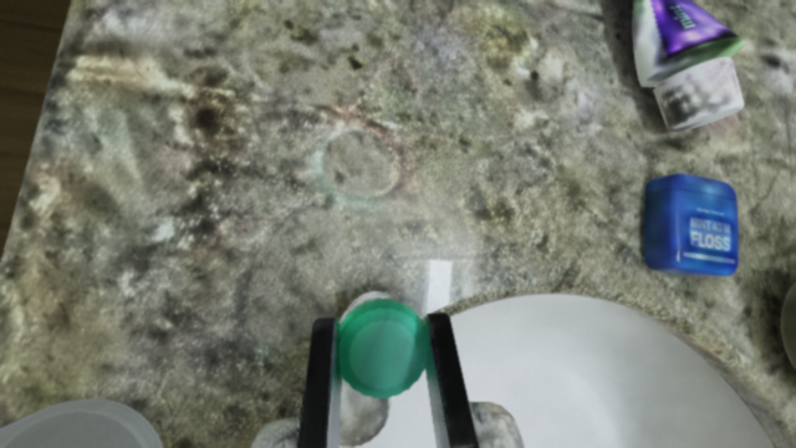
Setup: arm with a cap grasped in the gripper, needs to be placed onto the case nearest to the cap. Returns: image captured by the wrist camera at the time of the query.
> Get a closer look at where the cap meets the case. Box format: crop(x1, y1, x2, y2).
crop(310, 270, 480, 440)
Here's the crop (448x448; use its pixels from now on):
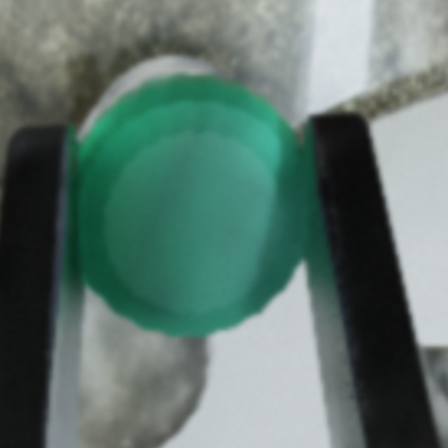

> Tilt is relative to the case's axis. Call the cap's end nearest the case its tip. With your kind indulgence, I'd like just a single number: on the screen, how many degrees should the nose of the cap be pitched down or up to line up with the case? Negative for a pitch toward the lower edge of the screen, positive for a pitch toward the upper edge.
-7°
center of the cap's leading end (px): (189, 192)
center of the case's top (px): (178, 153)
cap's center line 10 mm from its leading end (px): (194, 221)
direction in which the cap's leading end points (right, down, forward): [-0.10, 0.02, 0.99]

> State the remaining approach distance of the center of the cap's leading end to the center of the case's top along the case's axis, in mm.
Unclear from nearly end-on: roughly 21 to 37 mm. A look from the side would settle it.
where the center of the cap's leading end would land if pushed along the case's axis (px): (177, 154)
